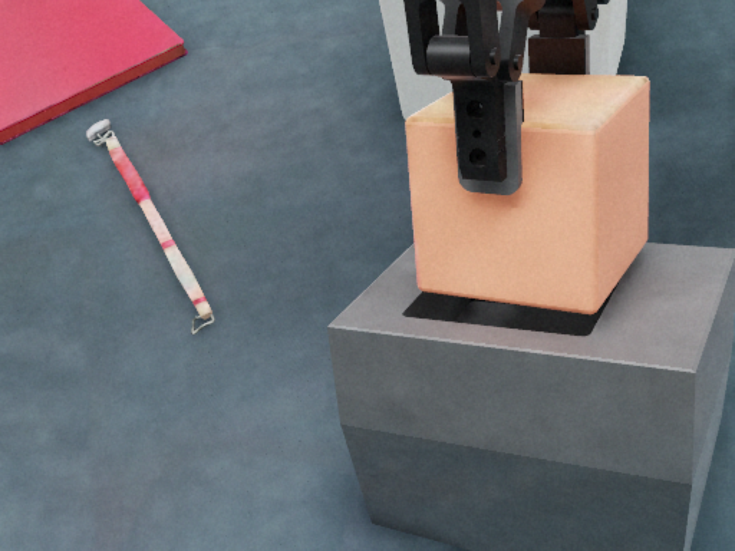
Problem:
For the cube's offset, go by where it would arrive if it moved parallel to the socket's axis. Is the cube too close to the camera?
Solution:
No.

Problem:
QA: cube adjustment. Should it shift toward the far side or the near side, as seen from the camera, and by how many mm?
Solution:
Near side, 4.2 mm

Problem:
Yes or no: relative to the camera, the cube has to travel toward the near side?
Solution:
Yes

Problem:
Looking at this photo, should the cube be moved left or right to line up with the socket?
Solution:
It should be moved left.

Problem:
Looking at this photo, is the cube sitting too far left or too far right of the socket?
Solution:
It's sitting too far right.

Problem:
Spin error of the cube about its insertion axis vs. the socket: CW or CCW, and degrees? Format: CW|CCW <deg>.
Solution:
CW 3

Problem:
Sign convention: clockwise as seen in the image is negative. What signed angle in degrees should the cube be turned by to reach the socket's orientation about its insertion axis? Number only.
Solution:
3

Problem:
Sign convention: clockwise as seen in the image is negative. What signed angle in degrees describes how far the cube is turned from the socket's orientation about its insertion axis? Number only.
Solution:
-3
